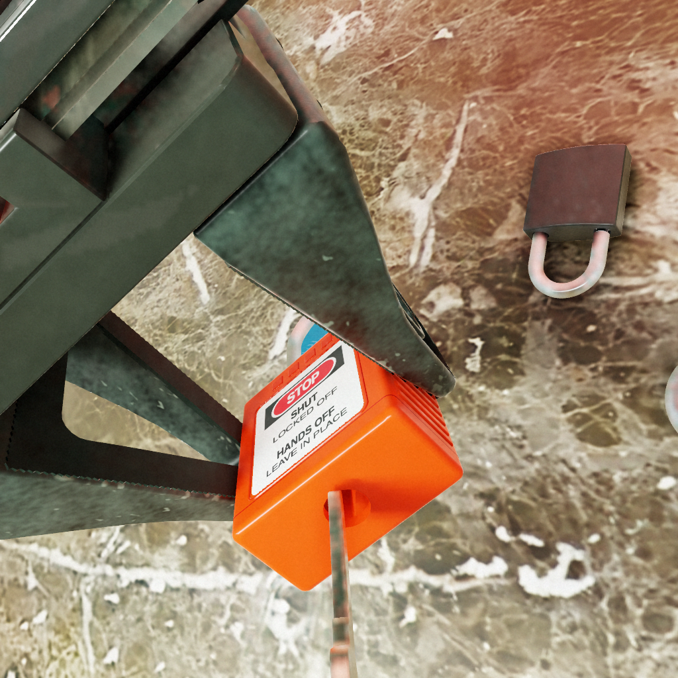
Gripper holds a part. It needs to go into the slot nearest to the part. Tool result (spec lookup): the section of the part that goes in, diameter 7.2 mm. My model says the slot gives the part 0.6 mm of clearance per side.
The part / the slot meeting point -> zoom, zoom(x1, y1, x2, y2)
zoom(200, 390, 470, 660)
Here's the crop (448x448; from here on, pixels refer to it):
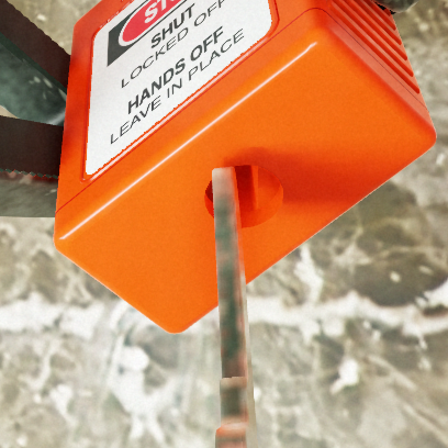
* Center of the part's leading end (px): (225, 176)
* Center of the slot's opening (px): (243, 196)
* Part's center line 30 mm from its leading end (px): (241, 430)
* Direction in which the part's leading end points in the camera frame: [-0.05, -0.50, 0.87]
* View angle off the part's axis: 42.4 deg
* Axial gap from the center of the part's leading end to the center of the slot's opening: 1 mm
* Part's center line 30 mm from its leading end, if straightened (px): (250, 412)
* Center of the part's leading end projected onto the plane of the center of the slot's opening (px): (224, 170)
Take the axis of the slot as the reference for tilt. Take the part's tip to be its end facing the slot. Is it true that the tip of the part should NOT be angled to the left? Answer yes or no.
no
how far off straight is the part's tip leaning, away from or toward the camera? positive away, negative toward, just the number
-3.8°
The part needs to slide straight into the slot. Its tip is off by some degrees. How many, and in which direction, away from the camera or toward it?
3.8 degrees, toward the camera.
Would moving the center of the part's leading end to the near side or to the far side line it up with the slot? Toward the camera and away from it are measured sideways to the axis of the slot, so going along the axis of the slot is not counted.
Far side
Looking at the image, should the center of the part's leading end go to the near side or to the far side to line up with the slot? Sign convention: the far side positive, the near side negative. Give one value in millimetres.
4
